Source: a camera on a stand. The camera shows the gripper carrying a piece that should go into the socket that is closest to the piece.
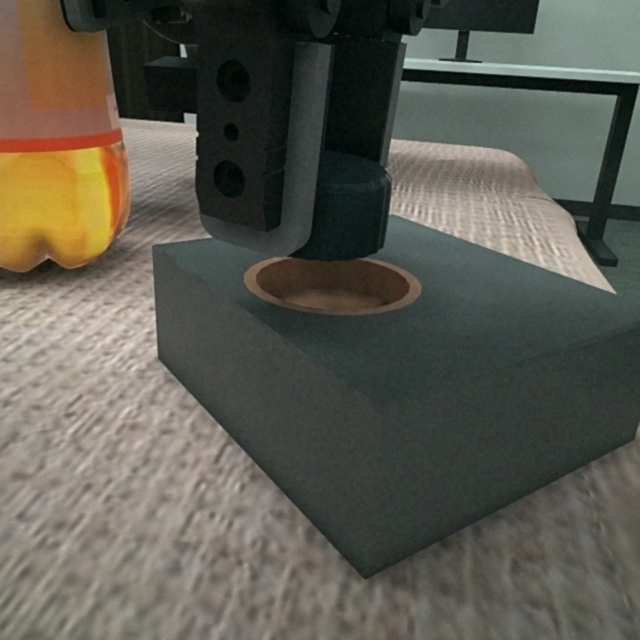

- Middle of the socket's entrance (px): (332, 280)
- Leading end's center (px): (313, 233)
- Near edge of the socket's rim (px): (332, 309)
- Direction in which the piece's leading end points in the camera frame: [-0.09, 0.88, 0.46]
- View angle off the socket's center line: 70°
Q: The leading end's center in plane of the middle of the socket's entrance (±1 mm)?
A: No
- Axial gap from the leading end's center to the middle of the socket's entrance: 12.0 mm
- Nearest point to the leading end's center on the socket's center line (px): (336, 230)
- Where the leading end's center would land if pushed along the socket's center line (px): (311, 284)
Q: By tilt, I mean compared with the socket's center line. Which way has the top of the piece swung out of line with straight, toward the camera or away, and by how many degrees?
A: Toward the camera, 4°
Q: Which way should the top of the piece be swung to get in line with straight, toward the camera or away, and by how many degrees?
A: Away from the camera, 4°
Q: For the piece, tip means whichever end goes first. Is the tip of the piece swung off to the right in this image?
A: No.
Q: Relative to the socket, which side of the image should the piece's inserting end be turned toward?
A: Right
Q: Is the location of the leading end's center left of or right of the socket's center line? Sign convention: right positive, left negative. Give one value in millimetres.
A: -5.0
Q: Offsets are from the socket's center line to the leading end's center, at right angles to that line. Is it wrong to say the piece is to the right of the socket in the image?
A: Yes
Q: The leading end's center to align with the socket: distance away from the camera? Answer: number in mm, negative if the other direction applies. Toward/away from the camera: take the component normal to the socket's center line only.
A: +3.8
